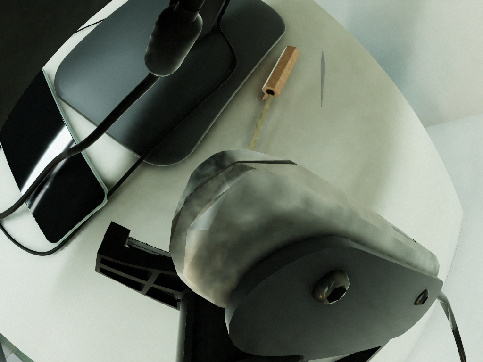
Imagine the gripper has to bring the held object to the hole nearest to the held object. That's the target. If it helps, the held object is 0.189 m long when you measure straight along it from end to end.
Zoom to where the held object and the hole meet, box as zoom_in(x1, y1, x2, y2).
zoom_in(210, 40, 310, 140)
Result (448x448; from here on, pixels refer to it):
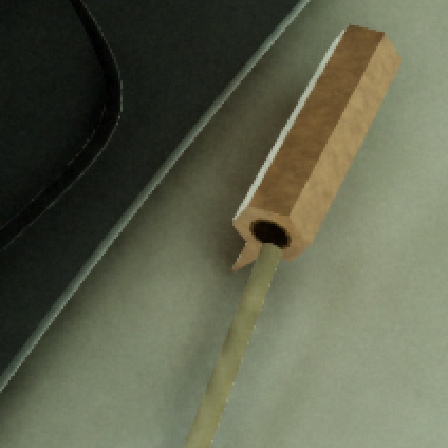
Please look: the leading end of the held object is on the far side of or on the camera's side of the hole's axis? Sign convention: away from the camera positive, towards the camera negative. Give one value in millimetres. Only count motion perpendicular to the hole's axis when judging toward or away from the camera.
0.6
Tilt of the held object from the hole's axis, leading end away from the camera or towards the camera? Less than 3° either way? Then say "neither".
Towards
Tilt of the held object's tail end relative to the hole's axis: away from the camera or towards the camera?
Away
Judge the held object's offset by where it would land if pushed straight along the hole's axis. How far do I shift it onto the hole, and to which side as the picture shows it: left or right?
1.6 mm to the left
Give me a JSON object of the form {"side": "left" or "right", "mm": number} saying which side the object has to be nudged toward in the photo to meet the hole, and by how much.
{"side": "left", "mm": 1.6}
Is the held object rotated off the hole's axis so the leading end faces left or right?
Left
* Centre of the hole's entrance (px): (270, 234)
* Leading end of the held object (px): (271, 249)
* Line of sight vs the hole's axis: 55°
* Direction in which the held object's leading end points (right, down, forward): [0.35, -0.93, 0.11]
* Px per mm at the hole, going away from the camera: 2.8
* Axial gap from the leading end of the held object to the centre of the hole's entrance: 2.7 mm
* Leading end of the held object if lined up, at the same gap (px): (265, 244)
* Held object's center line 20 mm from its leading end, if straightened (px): (232, 325)
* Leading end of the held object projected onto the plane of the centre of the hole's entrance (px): (276, 239)
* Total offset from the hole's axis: 1.7 mm
